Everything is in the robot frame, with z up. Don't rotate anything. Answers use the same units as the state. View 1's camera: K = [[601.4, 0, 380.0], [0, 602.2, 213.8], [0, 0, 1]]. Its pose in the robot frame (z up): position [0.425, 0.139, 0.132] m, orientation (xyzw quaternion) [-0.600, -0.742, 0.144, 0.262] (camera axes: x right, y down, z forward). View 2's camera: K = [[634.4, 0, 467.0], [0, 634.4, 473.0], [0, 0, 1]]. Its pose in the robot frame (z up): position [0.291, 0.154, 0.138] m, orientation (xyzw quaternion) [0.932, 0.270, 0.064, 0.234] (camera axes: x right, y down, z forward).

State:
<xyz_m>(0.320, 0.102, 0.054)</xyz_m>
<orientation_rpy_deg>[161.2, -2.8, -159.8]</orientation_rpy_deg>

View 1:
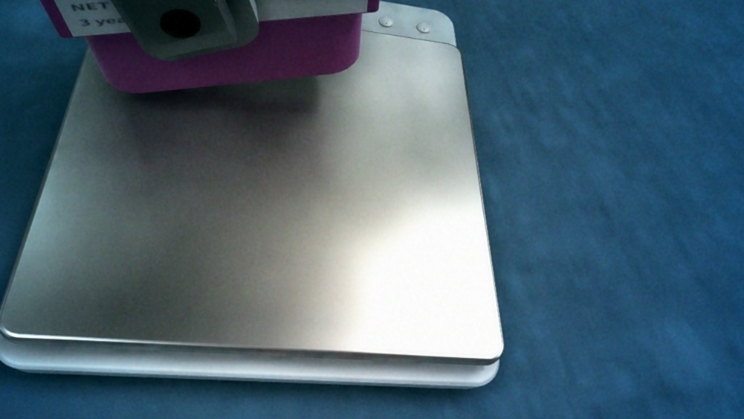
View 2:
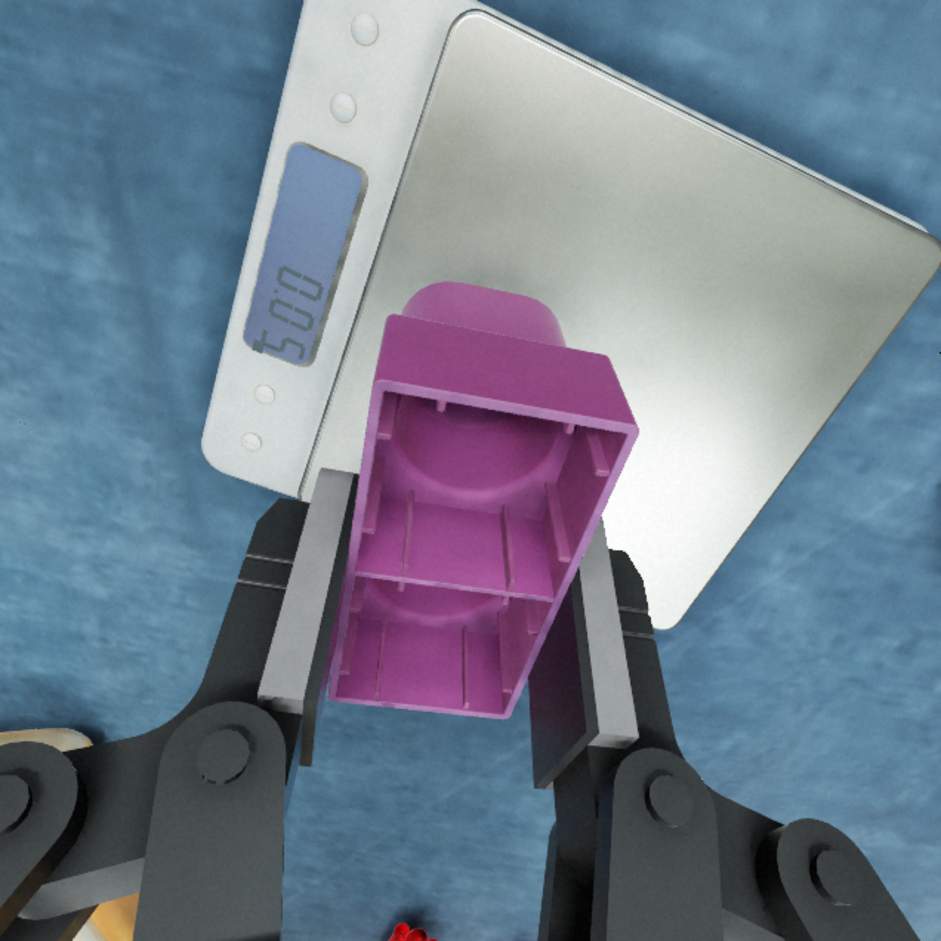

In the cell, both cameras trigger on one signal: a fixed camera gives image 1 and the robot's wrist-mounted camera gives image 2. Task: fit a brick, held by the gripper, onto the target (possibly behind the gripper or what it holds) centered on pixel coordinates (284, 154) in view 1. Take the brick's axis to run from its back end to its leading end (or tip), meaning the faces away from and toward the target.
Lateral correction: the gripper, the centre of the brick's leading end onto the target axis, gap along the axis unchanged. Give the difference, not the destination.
(0.020, 0.018, 0.000)
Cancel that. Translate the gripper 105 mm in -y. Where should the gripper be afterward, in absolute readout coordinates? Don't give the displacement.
(0.320, -0.003, 0.054)
